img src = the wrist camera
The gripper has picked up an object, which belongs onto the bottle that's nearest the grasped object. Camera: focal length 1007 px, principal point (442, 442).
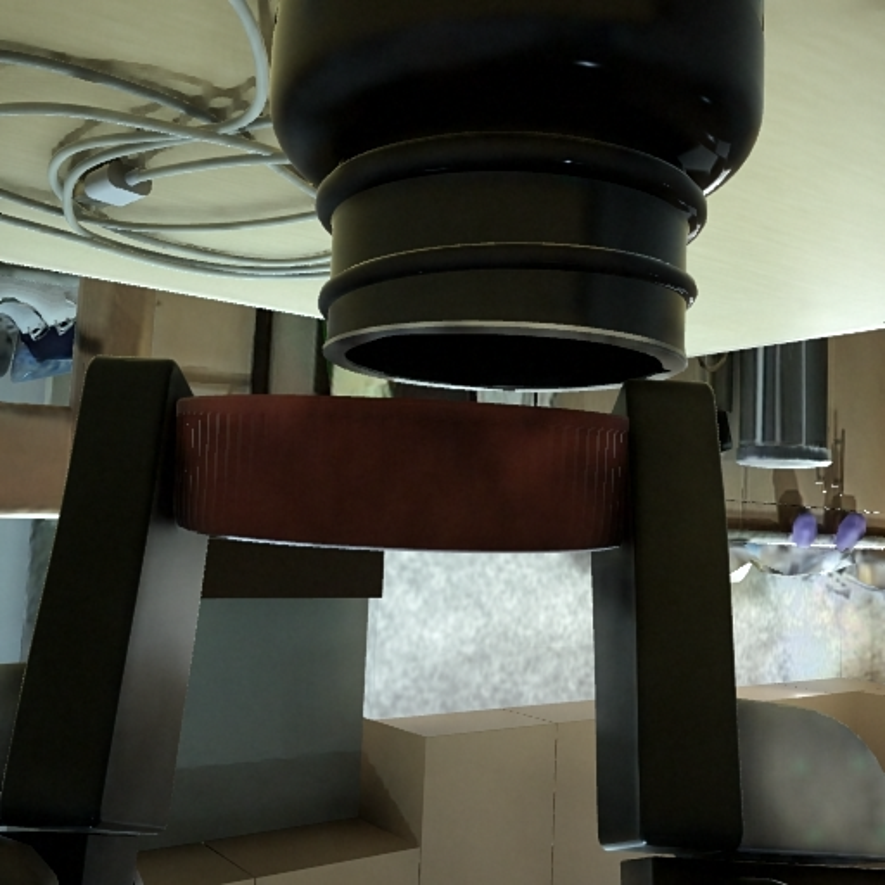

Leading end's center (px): (408, 413)
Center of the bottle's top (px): (502, 366)
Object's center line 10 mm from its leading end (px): (404, 522)
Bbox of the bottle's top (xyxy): [323, 329, 688, 392]
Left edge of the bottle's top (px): (321, 358)
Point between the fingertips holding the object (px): (410, 402)
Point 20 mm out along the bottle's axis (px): (495, 573)
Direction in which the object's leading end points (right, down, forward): [0.04, -1.00, 0.02]
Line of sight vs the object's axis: 87°
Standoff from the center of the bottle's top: 5.6 mm
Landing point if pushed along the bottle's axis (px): (411, 352)
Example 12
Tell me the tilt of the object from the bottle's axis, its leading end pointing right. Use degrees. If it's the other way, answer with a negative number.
0
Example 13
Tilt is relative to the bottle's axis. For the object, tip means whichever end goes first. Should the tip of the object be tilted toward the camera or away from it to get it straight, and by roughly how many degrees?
Away from the camera, 4°
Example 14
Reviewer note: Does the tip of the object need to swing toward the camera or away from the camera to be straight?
The tip needs to swing 4° away from the camera.
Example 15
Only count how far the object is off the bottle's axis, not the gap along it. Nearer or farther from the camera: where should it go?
farther
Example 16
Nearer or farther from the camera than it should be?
nearer
